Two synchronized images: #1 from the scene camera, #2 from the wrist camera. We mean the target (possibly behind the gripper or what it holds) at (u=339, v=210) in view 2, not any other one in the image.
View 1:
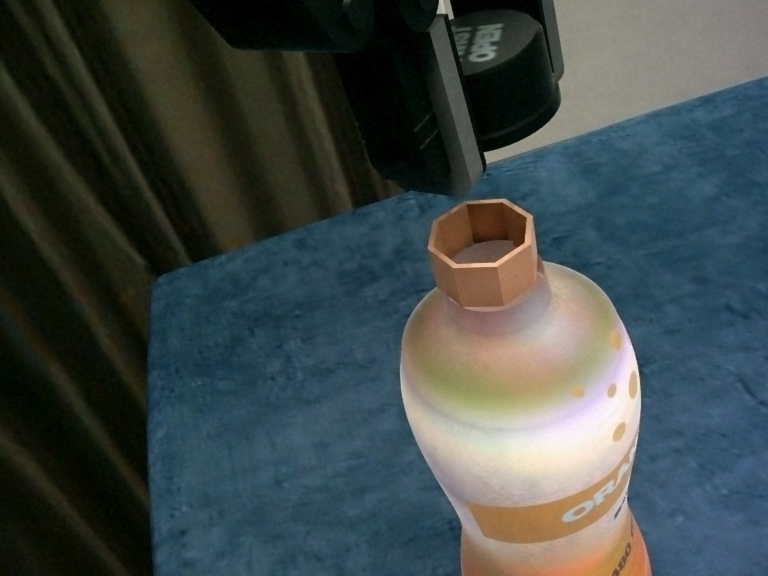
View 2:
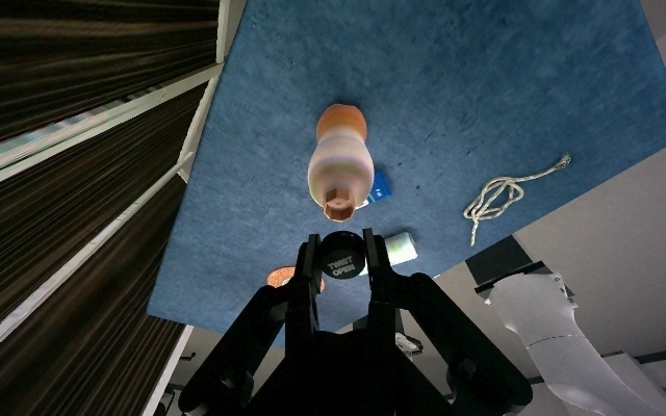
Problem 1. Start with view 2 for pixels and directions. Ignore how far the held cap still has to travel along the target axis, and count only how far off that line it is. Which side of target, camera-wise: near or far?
Far.

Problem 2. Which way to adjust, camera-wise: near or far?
Near.

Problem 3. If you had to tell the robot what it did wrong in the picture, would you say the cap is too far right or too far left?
I'd say it's too far right.

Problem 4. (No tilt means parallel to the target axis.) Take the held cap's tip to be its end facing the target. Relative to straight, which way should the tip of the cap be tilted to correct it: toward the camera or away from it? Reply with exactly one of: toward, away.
toward

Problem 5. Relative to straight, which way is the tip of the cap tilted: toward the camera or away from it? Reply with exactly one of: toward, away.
away

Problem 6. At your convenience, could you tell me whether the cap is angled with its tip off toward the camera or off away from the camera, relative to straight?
Away
